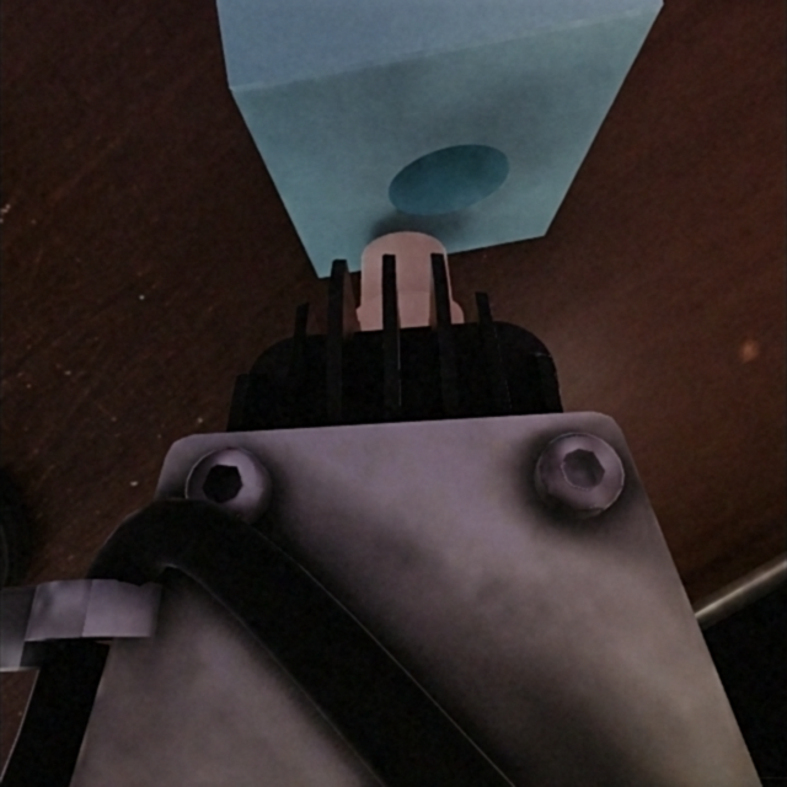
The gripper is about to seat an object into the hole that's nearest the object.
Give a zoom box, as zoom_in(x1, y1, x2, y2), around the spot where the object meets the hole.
zoom_in(300, 50, 610, 360)
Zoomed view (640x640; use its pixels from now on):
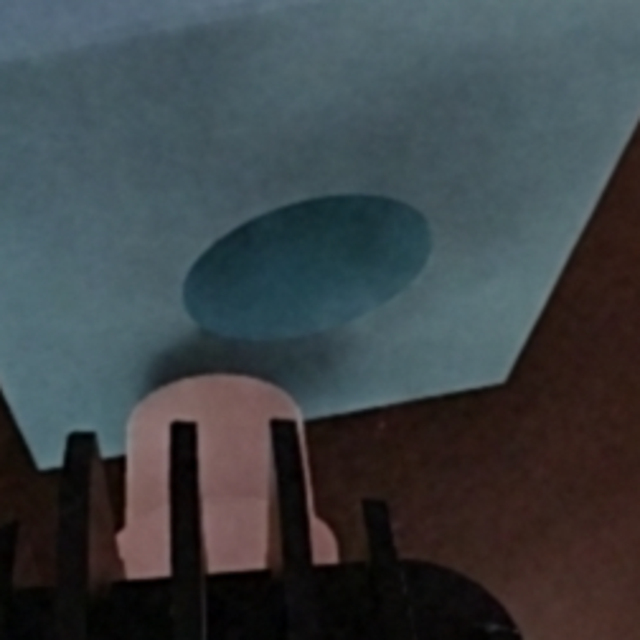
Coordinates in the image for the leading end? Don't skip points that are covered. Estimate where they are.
(214, 421)
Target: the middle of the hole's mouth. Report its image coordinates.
(306, 274)
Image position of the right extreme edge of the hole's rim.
(433, 243)
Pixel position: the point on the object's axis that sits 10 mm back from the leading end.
(217, 484)
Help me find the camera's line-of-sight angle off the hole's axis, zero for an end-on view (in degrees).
61
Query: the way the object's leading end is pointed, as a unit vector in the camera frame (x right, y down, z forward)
[-0.04, -0.95, 0.31]
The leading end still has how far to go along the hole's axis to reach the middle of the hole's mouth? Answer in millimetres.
8.9 mm
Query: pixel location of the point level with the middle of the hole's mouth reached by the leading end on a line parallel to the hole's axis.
(203, 363)
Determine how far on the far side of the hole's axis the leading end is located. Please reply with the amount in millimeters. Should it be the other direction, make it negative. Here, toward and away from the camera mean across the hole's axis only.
17.2
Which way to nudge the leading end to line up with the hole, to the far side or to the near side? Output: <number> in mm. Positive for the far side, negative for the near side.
-17.2
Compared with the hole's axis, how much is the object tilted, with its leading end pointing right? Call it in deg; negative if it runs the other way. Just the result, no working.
6
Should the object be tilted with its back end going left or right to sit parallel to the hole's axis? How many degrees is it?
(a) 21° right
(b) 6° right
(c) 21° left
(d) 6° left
b
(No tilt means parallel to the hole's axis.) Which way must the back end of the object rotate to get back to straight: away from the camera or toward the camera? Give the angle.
Away from the camera, 10°
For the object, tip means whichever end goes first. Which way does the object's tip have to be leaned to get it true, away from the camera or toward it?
Toward
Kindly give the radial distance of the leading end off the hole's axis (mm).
23.4
